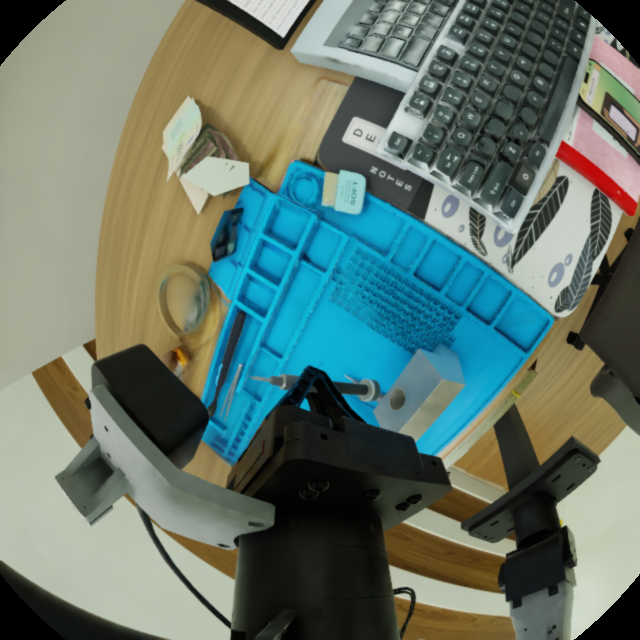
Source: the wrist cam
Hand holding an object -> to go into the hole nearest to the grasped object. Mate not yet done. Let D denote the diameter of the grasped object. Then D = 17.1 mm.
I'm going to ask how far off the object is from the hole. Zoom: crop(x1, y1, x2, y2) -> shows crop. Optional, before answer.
crop(300, 320, 430, 450)
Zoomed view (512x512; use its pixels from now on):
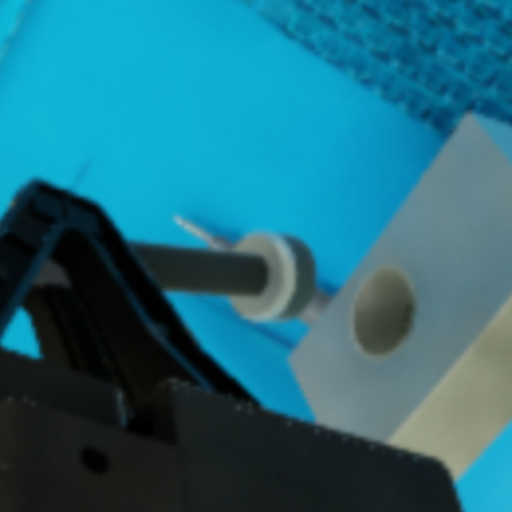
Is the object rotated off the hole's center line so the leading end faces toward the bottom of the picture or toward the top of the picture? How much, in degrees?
Up, 5.2°
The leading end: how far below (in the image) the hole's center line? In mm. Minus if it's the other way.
-3.1
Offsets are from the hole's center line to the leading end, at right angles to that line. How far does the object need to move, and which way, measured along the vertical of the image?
3.1 mm toward the bottom
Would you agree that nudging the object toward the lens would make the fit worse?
Yes
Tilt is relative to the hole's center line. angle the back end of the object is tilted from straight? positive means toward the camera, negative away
+10.3°
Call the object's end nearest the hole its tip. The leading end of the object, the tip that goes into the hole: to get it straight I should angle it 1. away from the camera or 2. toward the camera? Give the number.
2
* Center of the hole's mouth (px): x=382, y=312
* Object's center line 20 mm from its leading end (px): x=210, y=272
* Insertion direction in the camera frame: [0.88, 0.29, 0.37]
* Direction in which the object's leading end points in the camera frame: [0.81, 0.22, 0.55]
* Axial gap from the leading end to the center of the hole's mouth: 29.3 mm
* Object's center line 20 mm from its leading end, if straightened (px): x=200, y=259
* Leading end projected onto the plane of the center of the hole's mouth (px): x=396, y=300
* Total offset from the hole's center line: 4.9 mm
